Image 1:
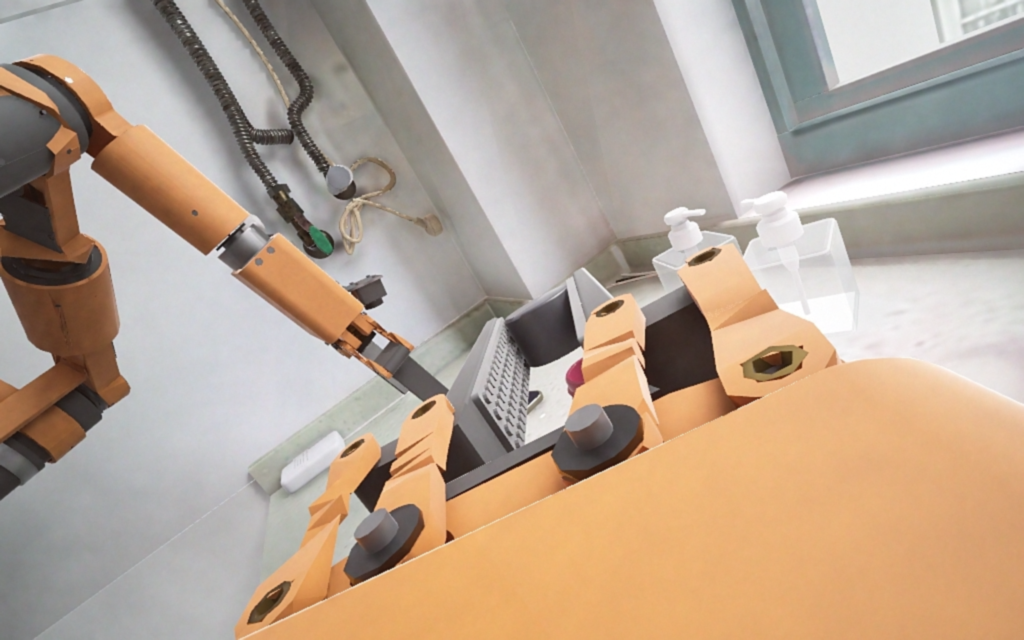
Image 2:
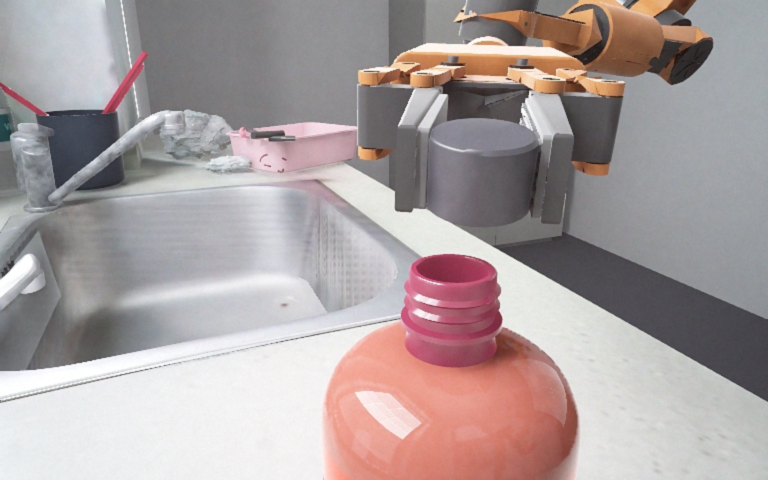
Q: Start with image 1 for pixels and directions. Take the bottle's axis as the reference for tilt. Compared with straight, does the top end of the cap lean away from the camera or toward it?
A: away
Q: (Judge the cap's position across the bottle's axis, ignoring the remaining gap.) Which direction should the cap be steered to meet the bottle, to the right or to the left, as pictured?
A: It should be steered to the right.
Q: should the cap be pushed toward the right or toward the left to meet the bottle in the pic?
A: toward the right
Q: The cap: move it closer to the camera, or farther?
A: Farther
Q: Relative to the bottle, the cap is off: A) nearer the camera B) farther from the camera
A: A
